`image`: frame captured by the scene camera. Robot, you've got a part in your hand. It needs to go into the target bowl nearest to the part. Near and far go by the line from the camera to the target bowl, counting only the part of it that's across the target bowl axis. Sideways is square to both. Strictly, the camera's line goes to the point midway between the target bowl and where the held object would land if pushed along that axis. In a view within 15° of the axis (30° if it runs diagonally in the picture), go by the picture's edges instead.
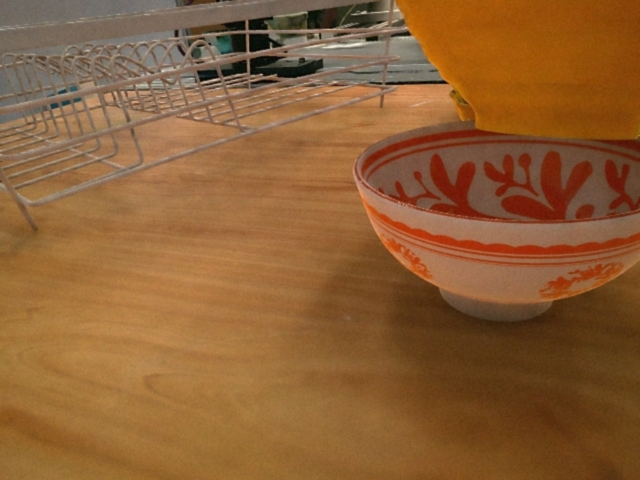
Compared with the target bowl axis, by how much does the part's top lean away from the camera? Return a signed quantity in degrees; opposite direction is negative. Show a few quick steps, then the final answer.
If it were straight, the part would be seen about 74° from end-on
It's seen about 87° from end-on
Its top leans 87 - 74 = 13° away from the camera, so its bottom points toward the camera
Final answer: 13

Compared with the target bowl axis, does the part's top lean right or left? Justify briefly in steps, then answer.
Bottom at (551, 132)
30 mm back along its center line: (566, 46)
If it were straight, that would be at (563, 47)
The difference has a component of 4.4 px right
At about 3.14 px/mm, that's 4.4 / 3.14 = 1.4 mm
Its top leans asin(1.4 / 30) = 3° that way, so its bottom points left
Final answer: right

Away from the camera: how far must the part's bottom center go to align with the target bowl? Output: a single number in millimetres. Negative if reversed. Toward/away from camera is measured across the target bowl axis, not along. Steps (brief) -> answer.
Bottom at (551, 132), target bowl at (506, 157)
Gap along the axis ≈ 6.7 mm
Pushed straight in, it lands at (549, 149)
Its miss has a component of 10.1 px away from the camera
Scale that way ≈ 0.82 px/mm
Offset = 10.1 / 0.82 = 12.3 mm
Final answer: -12.3

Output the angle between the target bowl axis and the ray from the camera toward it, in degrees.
72°

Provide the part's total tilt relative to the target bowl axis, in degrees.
12°
